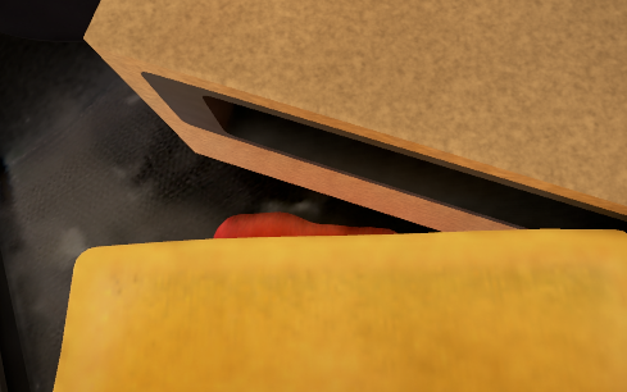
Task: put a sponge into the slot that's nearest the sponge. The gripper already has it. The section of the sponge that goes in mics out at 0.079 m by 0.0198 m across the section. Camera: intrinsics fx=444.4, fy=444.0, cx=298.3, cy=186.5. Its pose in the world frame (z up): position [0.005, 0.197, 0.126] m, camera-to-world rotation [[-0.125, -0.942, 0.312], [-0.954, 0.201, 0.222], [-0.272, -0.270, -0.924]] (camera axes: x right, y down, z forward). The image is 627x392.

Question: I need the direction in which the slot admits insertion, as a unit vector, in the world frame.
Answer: [0.89, -0.45, 0.00]
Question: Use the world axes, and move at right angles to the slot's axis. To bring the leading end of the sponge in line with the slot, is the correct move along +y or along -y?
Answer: -y
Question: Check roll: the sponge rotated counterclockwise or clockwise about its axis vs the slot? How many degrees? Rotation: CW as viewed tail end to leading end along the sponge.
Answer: counterclockwise, 5.1°
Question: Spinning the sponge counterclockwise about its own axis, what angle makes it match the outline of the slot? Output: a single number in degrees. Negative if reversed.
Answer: -5.1
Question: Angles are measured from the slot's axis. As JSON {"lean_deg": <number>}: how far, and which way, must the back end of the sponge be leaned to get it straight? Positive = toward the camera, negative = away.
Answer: {"lean_deg": -10.5}
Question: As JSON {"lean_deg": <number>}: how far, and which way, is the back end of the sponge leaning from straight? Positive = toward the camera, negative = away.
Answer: {"lean_deg": 10.5}
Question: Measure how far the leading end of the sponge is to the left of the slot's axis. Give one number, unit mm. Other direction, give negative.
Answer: 12
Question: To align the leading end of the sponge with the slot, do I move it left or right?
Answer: right
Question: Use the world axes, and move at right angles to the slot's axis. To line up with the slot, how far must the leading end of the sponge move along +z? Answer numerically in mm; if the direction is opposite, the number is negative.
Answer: -4
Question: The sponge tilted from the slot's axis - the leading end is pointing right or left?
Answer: left
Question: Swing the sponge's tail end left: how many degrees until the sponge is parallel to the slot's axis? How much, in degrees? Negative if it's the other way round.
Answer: 20.1
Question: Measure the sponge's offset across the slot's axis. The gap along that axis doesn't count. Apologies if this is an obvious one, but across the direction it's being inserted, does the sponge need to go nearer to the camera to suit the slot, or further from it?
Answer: further
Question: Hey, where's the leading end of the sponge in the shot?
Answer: [341, 249]
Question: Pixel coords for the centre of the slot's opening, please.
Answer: [438, 185]
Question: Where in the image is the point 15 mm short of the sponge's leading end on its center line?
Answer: [345, 349]
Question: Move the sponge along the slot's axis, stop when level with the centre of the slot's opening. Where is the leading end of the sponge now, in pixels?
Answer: [369, 161]
